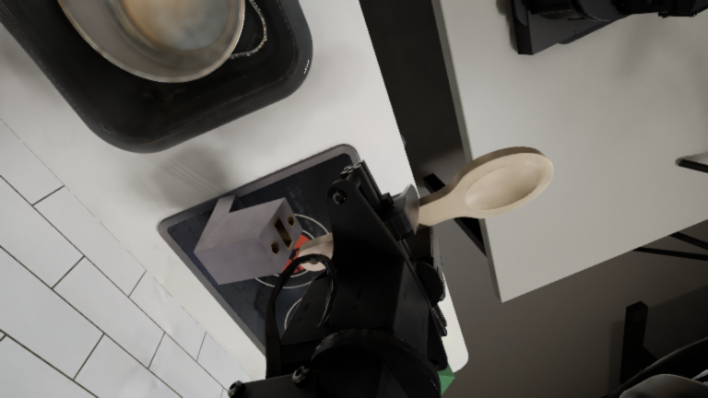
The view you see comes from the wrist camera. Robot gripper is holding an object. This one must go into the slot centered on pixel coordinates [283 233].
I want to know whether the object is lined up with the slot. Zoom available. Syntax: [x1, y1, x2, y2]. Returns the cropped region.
[240, 180, 390, 330]
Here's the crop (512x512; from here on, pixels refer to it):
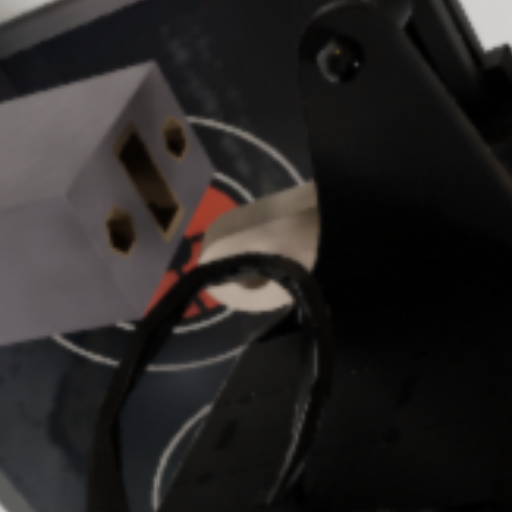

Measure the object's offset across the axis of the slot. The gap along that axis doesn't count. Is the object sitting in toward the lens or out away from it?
in

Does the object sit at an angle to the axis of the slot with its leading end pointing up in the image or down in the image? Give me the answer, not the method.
down
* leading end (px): (208, 276)
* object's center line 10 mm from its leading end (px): (253, 259)
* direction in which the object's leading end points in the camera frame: [-0.88, 0.38, 0.28]
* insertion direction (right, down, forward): [-0.92, 0.23, 0.32]
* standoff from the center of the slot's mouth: 13.3 mm
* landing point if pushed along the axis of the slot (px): (149, 288)
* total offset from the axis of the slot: 21.6 mm
